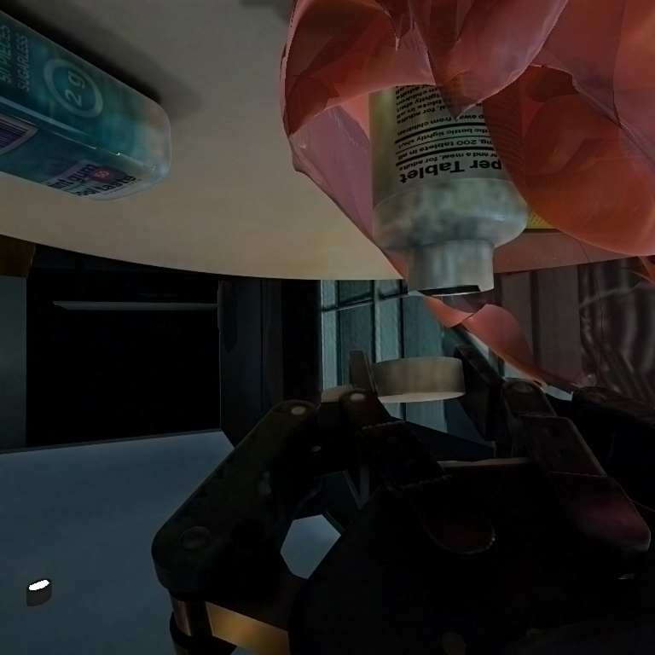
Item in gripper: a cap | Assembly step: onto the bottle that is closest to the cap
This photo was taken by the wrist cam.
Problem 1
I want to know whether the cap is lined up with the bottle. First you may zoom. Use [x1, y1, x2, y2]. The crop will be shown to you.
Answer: [290, 170, 580, 460]
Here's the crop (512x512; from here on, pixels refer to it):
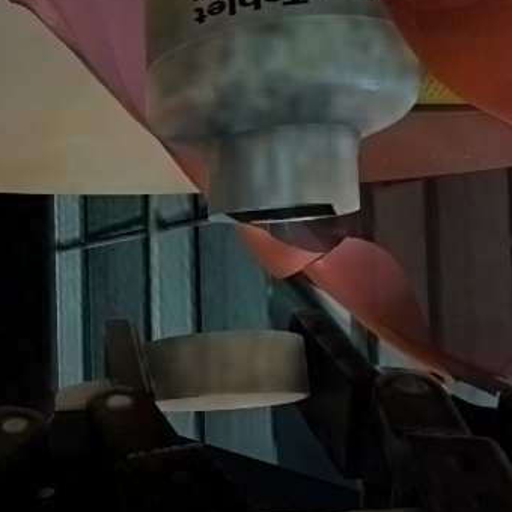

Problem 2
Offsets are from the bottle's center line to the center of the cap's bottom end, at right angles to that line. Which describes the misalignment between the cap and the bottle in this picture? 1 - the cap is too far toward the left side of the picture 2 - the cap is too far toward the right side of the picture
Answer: 1

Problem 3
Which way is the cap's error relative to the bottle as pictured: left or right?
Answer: Left

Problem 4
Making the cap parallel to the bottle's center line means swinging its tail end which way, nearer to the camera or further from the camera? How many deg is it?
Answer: further, 12 deg

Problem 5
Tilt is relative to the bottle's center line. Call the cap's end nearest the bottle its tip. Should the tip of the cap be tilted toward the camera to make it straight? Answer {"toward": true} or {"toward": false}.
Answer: {"toward": true}

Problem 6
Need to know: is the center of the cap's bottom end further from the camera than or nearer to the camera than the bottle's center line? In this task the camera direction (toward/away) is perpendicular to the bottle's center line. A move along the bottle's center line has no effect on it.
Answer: further

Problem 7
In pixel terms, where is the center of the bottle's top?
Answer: (282, 214)

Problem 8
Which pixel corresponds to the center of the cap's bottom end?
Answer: (214, 346)

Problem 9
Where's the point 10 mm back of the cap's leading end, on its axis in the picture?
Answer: (218, 390)

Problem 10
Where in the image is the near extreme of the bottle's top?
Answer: (285, 204)

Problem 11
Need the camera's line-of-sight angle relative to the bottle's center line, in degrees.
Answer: 83 deg

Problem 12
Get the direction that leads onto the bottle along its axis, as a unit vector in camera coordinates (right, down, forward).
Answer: [-0.04, -1.00, 0.04]

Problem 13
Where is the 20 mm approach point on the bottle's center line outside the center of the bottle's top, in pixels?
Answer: (286, 308)

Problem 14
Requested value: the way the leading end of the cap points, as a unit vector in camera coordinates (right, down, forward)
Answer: [-0.05, -0.96, 0.27]

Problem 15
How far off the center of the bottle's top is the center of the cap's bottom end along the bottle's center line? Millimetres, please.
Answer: 28.5 mm

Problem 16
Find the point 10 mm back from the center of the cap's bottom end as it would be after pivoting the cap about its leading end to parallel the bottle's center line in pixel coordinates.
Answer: (216, 390)

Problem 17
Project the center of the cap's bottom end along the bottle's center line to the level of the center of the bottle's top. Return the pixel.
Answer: (209, 223)

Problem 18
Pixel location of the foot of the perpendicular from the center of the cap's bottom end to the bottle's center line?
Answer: (288, 348)
